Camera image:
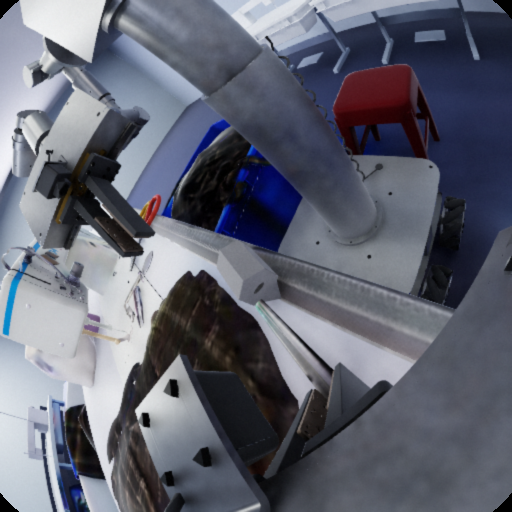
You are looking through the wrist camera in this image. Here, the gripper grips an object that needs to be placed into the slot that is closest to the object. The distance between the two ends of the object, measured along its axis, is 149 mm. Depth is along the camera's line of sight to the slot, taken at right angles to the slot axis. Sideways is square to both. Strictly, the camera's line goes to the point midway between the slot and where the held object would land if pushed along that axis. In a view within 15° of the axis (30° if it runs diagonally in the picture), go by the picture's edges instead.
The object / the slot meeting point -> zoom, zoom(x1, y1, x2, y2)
zoom(210, 270, 310, 370)
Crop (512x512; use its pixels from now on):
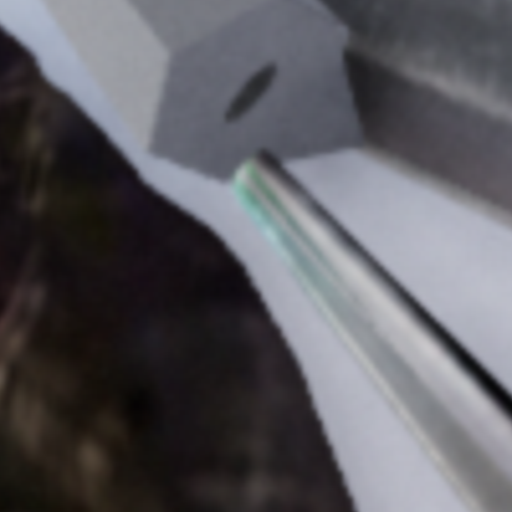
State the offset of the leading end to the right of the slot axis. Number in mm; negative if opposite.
-7.1
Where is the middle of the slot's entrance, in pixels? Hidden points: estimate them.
x=251, y=93
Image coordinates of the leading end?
x=244, y=165
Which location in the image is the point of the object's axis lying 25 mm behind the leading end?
x=346, y=286
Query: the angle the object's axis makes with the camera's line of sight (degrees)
55
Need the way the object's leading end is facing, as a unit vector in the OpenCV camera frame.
[-0.52, -0.51, 0.69]
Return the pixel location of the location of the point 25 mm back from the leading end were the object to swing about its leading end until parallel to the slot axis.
x=339, y=285
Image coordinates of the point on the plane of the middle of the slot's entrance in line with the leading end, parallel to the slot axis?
x=220, y=133
